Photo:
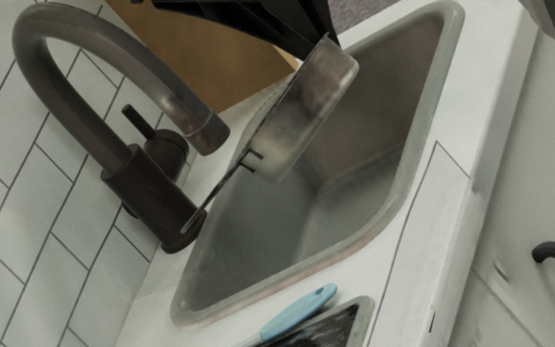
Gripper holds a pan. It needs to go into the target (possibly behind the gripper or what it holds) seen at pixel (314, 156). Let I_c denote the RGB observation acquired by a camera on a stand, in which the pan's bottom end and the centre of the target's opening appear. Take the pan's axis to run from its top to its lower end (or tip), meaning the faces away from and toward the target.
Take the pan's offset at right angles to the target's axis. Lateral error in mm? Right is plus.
14.2 mm
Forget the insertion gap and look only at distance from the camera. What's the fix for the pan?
Move it away from the camera.
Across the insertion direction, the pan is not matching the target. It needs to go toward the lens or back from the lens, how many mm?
Back from the lens, 16.9 mm.
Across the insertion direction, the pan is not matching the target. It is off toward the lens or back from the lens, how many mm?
Toward the lens, 16.9 mm.
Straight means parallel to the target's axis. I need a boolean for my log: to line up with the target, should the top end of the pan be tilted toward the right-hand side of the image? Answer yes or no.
yes
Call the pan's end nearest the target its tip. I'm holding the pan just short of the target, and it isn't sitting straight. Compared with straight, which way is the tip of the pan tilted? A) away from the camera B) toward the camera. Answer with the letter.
B
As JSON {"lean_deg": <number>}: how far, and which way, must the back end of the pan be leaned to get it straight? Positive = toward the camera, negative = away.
{"lean_deg": 22.1}
